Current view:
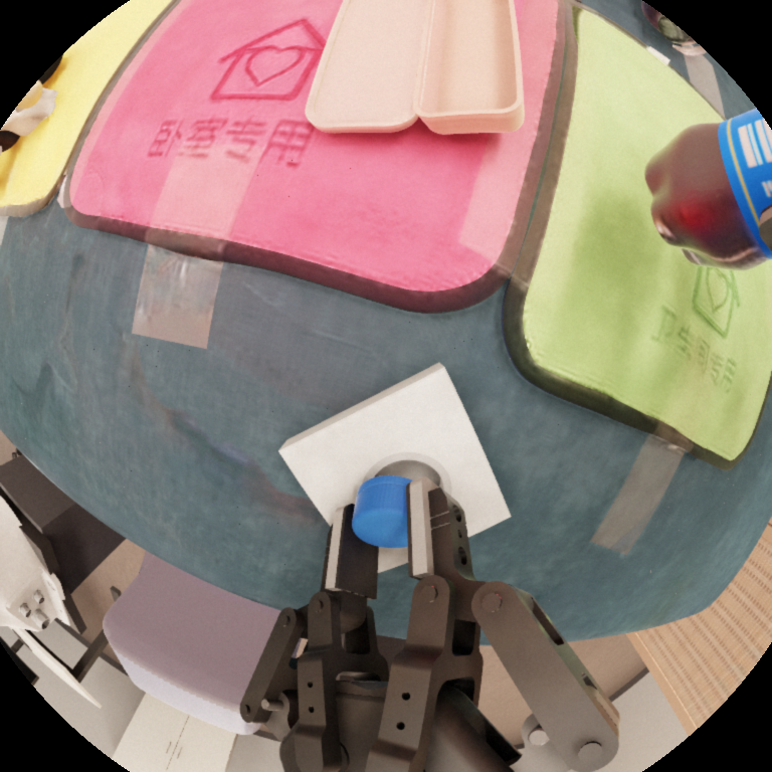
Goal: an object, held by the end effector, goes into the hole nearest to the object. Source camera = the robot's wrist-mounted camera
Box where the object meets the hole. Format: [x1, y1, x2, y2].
[320, 390, 500, 570]
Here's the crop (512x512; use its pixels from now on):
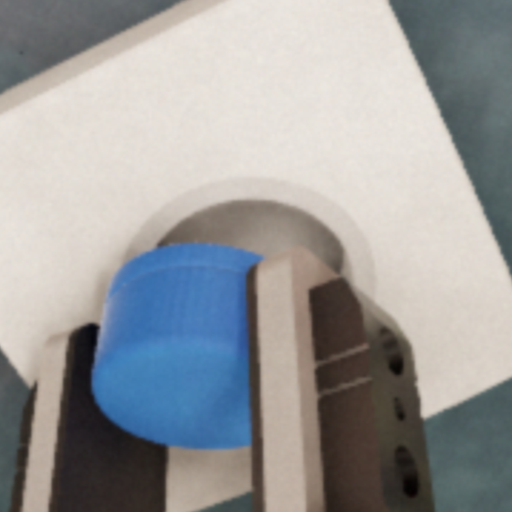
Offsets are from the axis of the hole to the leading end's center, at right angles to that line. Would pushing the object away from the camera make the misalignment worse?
No
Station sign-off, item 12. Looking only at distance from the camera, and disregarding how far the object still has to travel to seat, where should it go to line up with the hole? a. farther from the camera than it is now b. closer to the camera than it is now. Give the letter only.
a
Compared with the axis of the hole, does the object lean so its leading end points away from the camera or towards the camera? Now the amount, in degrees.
towards, 21°
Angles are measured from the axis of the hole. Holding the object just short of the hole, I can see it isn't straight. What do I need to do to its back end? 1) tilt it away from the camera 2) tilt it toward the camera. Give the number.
2
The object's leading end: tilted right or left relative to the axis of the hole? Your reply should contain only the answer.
right
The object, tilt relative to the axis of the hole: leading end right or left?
right
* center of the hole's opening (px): [248, 293]
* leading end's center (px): [209, 306]
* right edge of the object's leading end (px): [312, 308]
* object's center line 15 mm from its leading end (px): [198, 391]
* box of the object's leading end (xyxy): [107, 239, 311, 362]
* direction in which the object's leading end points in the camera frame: [0.11, -0.54, 0.83]
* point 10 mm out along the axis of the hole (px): [252, 328]
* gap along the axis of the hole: 7 mm
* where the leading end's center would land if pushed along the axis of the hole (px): [208, 281]
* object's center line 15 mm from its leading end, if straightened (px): [211, 365]
